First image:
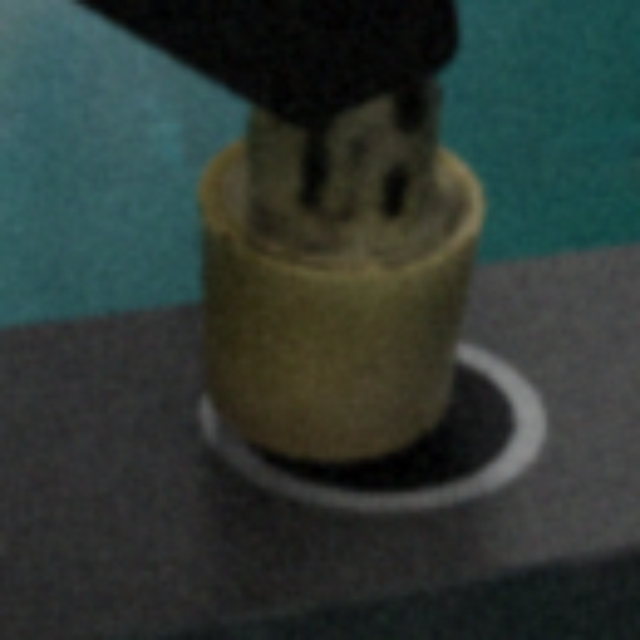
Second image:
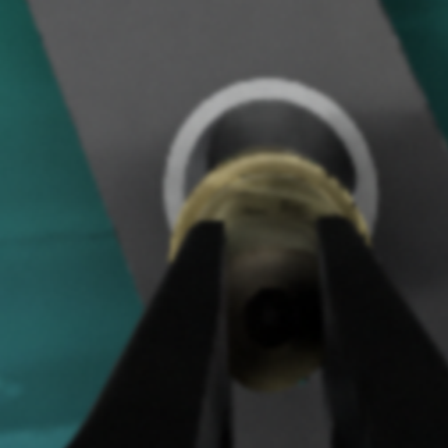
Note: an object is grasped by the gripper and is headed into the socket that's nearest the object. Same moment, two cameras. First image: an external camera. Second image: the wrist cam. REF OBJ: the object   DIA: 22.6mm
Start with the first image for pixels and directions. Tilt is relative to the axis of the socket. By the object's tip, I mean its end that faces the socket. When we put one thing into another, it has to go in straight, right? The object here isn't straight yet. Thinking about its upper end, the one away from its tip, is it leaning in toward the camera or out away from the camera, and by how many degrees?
In toward the camera, 5 degrees.
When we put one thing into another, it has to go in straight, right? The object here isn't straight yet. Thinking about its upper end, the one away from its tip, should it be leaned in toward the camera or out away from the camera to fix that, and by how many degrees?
Out away from the camera, 5 degrees.
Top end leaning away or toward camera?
toward
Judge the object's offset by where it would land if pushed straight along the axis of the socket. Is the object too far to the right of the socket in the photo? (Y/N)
N
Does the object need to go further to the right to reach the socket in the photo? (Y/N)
Y
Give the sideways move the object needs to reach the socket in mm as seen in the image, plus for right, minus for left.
+4 mm
